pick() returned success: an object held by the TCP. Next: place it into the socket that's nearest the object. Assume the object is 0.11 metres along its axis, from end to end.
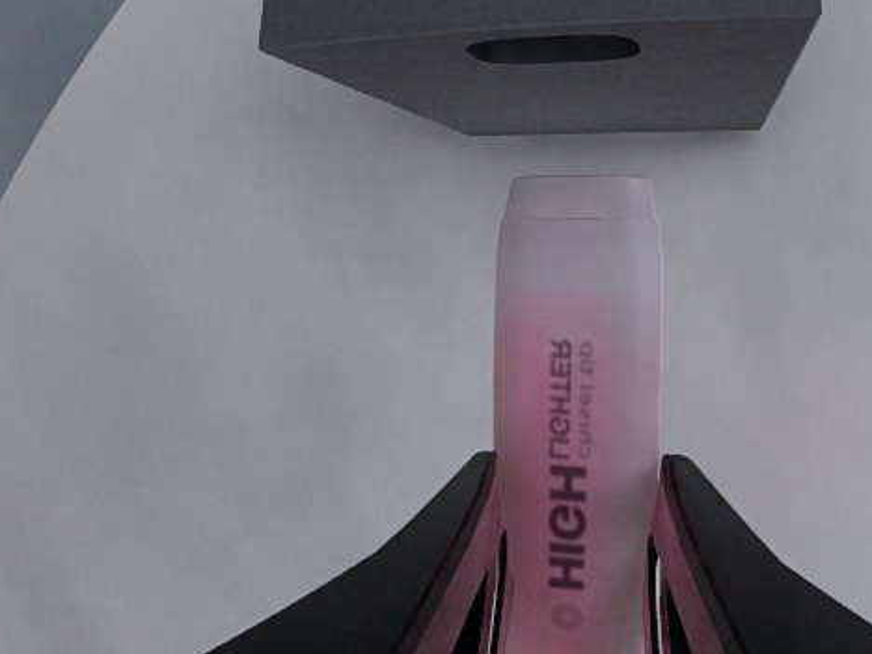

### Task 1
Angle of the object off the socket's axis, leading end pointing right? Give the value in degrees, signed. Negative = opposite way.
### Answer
1
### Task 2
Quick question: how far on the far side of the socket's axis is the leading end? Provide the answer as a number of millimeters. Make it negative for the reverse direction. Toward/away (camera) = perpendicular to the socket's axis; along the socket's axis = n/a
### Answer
-1.7
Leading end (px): (580, 177)
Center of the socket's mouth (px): (553, 50)
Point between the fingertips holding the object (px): (575, 490)
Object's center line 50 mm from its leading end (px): (575, 507)
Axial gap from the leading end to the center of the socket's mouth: 19.5 mm
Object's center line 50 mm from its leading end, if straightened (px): (578, 505)
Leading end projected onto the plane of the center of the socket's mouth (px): (581, 47)
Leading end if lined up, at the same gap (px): (552, 178)
